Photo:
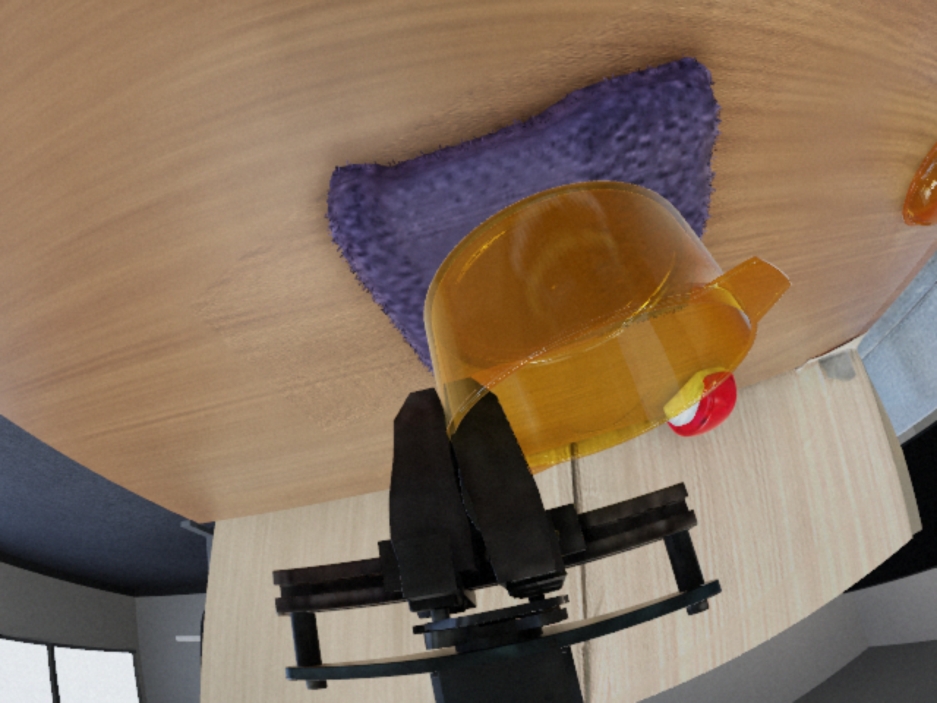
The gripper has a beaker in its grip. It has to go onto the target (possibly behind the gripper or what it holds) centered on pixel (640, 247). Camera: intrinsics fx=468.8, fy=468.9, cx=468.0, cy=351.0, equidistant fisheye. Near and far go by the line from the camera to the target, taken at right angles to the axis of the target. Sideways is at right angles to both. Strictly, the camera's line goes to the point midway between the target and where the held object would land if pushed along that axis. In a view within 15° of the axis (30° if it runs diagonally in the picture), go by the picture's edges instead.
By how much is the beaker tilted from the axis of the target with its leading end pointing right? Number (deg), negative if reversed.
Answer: 0.6
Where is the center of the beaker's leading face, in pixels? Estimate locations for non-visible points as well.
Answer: (559, 287)
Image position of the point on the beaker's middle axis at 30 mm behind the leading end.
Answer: (598, 375)
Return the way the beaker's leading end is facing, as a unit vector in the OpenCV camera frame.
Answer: [-0.24, -0.83, 0.51]
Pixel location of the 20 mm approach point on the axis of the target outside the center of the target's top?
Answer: (672, 298)
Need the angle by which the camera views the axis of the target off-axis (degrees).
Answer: 55.4°
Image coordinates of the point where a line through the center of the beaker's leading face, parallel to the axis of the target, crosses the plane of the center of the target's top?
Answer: (556, 279)
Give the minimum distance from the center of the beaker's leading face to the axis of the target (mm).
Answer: 27.8 mm
